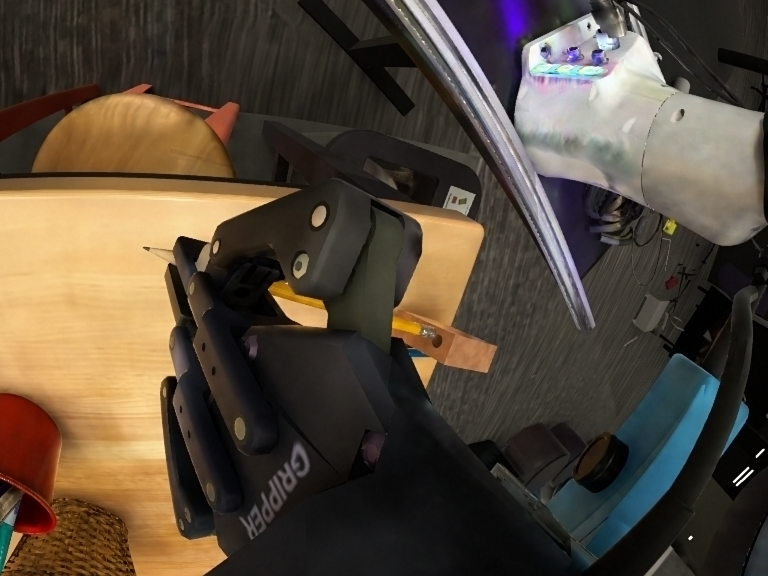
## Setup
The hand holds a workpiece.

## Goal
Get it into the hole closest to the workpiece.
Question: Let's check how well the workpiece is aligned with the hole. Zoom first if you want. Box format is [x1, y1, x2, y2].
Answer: [380, 290, 480, 390]
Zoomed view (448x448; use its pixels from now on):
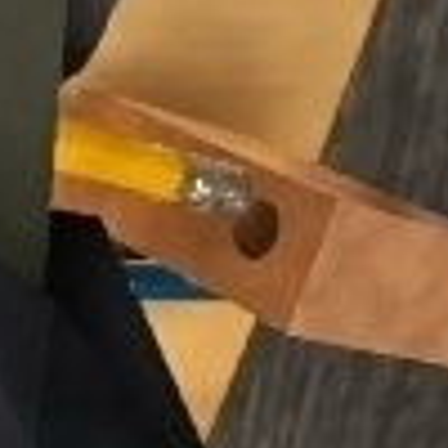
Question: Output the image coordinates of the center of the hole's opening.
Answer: [256, 229]
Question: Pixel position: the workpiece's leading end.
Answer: [231, 192]
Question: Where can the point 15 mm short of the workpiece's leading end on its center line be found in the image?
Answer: [163, 174]
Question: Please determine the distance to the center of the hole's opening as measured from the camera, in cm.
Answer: 25.7 cm
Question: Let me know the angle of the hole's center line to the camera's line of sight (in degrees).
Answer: 45
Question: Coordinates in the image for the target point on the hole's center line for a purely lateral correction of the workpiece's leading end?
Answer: [210, 217]
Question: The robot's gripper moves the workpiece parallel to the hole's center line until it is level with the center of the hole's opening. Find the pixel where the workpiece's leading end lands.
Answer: [278, 205]
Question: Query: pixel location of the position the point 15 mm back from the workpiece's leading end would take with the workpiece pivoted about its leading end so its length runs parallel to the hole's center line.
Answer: [157, 172]
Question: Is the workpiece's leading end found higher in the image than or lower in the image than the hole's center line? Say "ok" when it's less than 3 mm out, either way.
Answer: Higher
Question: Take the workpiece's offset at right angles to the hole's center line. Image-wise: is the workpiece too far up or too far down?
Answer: Too far up
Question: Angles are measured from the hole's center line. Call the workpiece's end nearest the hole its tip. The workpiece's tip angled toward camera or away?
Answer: away
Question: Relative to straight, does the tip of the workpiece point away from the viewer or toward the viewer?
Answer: away
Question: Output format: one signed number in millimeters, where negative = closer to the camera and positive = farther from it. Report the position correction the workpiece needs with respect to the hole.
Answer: 3
